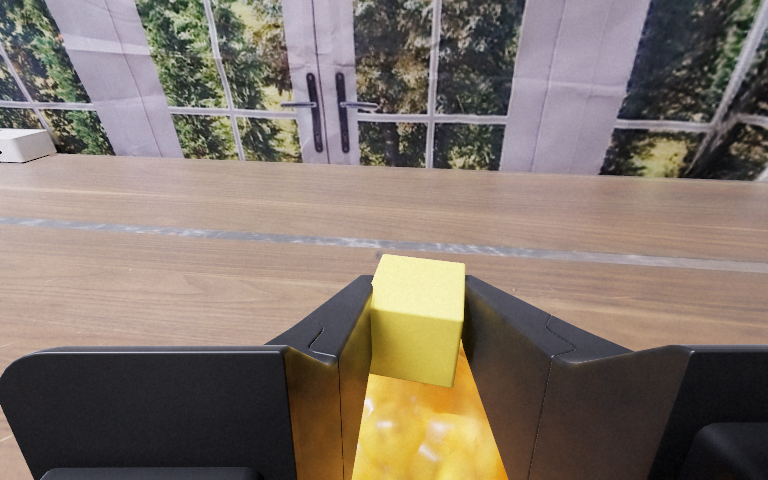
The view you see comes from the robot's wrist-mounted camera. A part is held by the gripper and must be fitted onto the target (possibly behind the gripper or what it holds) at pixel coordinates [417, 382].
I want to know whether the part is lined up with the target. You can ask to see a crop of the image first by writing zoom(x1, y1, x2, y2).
zoom(300, 230, 500, 430)
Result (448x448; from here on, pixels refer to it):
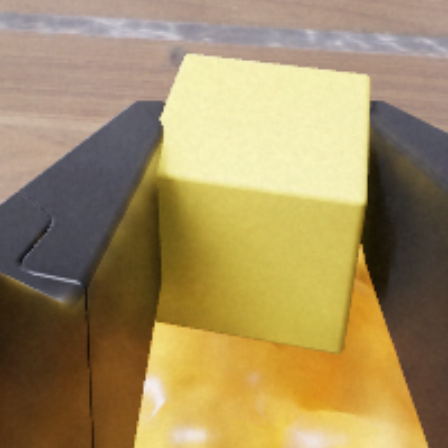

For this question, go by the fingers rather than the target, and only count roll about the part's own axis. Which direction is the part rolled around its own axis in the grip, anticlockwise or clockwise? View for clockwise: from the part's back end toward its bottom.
clockwise

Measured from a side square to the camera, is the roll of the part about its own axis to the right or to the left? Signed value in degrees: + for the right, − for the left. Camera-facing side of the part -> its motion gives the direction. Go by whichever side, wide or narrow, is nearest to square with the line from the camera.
-5

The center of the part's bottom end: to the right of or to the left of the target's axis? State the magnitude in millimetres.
left, 2 mm

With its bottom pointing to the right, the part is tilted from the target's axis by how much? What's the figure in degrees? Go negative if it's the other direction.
-1

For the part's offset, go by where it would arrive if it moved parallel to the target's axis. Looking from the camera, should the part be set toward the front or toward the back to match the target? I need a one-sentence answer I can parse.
It should be set toward the front.

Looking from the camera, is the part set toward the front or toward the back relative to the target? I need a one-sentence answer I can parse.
It is set toward the back.

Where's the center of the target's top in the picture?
(264, 341)

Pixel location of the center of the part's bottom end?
(254, 264)

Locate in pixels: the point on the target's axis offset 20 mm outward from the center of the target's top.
(269, 232)

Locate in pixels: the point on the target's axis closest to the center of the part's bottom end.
(267, 282)

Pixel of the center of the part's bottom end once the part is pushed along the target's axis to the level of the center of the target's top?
(252, 322)
